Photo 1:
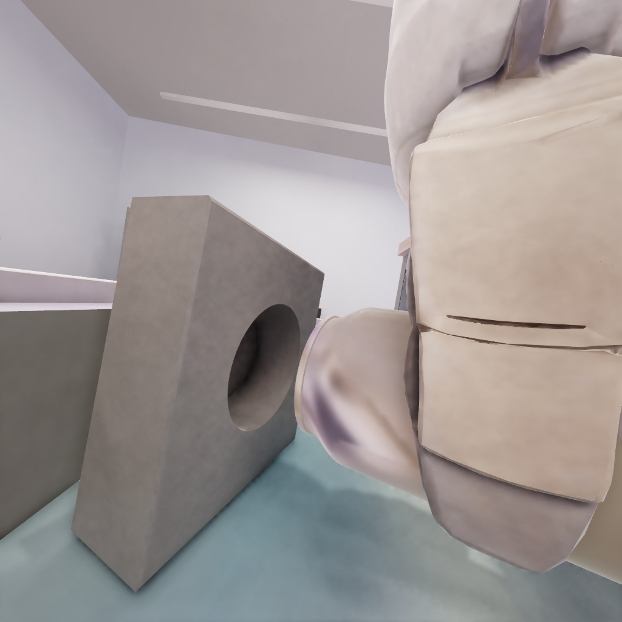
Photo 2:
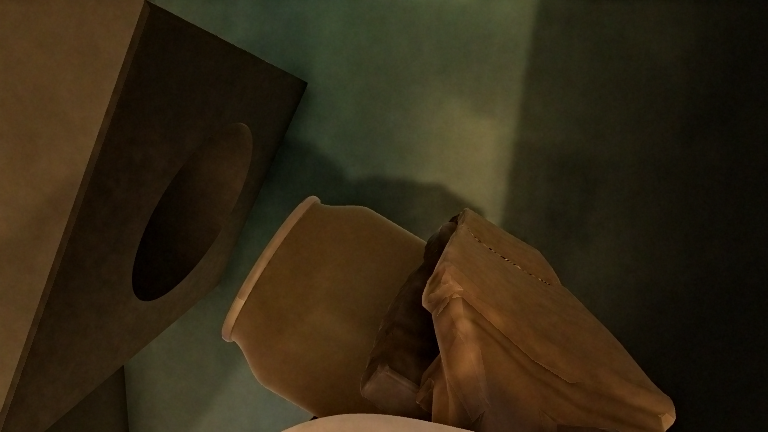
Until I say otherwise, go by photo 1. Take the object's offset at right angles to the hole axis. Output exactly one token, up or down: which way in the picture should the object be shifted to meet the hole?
down

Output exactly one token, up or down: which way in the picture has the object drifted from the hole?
up

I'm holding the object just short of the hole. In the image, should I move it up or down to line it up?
down

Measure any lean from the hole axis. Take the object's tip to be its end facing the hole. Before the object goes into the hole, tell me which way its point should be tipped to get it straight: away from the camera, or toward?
Toward

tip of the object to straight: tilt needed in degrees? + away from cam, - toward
-4°

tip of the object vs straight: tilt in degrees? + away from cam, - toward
+4°

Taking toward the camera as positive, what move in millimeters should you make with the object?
-5.0 mm
